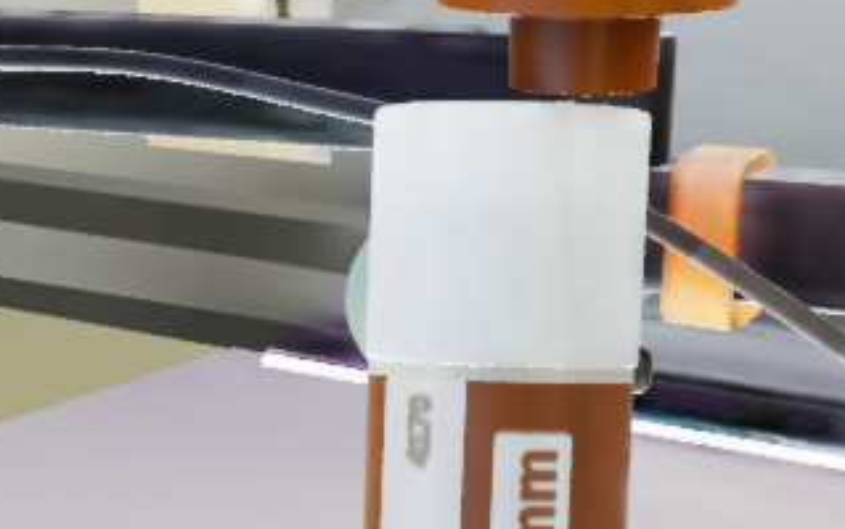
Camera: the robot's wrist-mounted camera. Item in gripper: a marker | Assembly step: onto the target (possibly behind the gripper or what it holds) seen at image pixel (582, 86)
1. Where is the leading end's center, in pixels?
(512,110)
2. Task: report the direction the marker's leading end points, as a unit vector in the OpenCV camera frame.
[0.03, -0.99, -0.11]
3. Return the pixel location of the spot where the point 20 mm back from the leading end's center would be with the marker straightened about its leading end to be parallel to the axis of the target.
(501,406)
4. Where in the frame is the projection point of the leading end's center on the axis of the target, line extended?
(580,119)
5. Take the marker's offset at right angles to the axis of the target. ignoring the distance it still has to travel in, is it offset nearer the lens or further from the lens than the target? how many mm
further from the lens, 3.6 mm
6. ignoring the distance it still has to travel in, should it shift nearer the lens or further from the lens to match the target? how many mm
nearer the lens, 3.6 mm
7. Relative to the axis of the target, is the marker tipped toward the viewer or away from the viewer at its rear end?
Toward
